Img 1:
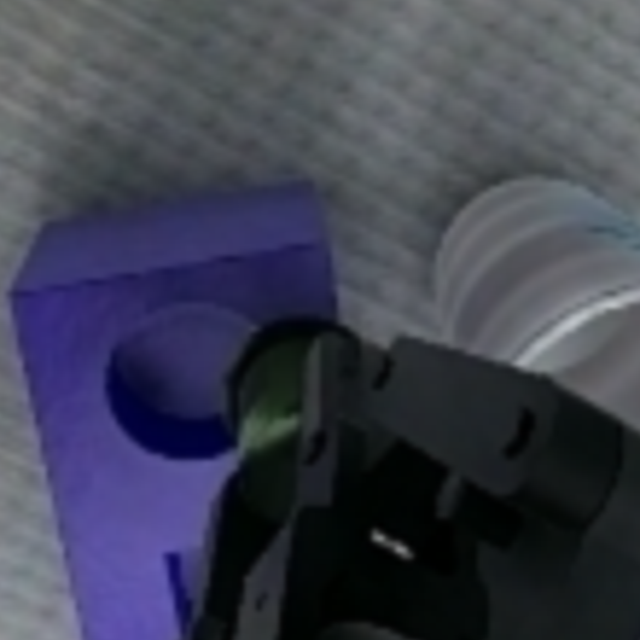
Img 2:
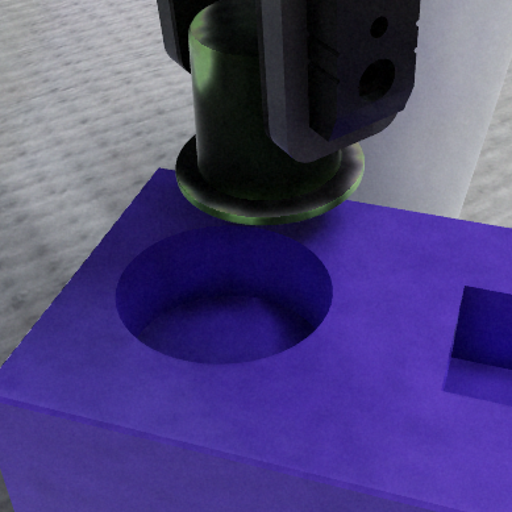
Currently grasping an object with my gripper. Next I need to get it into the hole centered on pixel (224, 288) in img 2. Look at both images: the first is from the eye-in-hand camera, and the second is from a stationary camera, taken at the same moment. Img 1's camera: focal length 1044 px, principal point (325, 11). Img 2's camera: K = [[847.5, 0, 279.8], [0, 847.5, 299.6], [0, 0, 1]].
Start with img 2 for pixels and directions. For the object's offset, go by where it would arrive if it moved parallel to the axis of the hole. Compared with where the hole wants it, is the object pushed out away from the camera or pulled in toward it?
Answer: Pushed out
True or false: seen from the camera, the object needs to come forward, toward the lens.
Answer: True
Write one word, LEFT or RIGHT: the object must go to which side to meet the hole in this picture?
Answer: LEFT
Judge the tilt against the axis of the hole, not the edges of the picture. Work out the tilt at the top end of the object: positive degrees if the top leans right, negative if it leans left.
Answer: -3°
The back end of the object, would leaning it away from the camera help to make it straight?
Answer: Yes
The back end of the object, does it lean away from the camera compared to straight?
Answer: No
